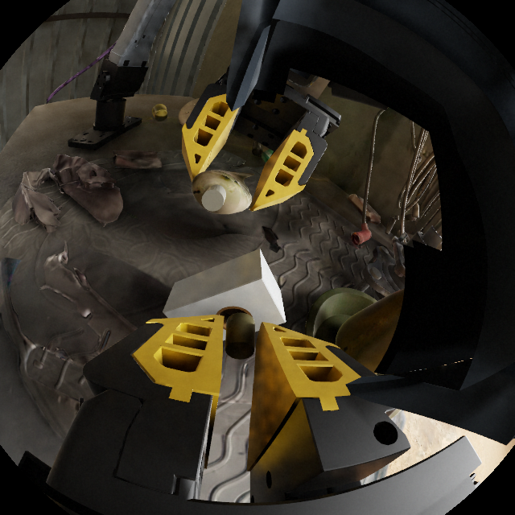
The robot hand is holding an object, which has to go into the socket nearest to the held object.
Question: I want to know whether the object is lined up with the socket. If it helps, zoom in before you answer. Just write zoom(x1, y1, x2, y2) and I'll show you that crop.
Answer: zoom(200, 270, 300, 370)
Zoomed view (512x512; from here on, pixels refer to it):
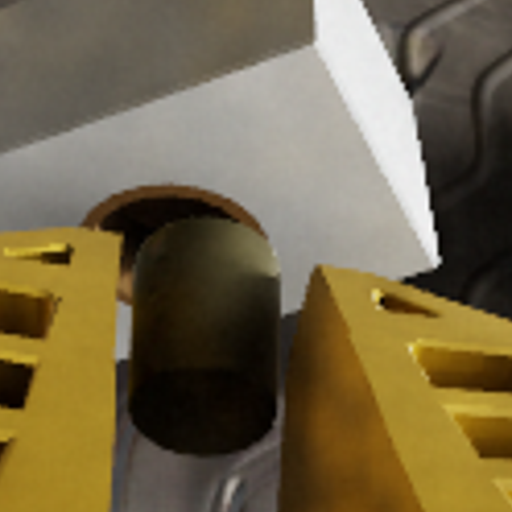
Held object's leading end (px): (207, 269)
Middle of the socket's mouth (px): (172, 253)
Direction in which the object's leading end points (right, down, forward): [-0.04, -0.44, 0.90]
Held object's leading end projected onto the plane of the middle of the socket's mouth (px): (208, 228)
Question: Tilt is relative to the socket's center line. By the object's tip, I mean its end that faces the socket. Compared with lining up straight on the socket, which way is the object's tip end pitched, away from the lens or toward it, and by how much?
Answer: Away from the lens, 5°
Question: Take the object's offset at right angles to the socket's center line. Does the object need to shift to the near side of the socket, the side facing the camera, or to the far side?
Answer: far
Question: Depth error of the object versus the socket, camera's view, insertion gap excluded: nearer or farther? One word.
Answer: nearer
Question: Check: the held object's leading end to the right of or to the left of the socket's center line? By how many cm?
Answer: 0.34 cm right
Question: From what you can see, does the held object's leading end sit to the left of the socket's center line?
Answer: No
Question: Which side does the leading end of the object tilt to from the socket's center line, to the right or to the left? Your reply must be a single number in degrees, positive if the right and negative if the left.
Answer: 0
